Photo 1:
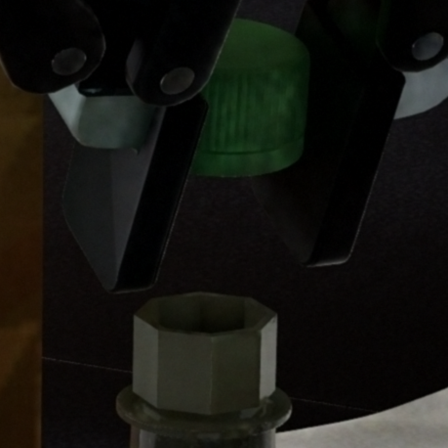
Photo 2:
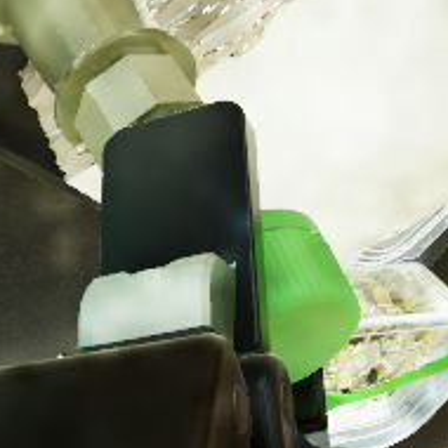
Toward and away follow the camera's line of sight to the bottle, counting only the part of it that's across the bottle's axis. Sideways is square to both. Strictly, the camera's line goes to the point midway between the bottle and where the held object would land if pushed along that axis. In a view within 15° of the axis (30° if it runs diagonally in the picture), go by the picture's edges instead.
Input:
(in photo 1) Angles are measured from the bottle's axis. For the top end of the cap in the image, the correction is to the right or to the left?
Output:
left
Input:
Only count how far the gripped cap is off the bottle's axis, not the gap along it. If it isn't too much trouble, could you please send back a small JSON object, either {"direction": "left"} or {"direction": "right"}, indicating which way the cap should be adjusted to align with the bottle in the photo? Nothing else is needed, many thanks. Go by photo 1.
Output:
{"direction": "left"}
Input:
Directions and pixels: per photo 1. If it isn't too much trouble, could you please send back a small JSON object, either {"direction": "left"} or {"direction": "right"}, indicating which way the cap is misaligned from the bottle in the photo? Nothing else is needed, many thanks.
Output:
{"direction": "right"}
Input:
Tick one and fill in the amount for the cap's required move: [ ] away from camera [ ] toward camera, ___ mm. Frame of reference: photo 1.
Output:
Toward camera, 0.6 mm
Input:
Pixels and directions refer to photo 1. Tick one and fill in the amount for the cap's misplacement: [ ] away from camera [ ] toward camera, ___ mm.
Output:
Away from camera, 0.6 mm
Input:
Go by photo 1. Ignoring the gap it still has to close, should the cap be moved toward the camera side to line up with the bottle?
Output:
Yes
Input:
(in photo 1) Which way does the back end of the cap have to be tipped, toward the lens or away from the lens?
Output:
Away from the lens
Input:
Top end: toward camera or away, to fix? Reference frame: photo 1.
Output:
away
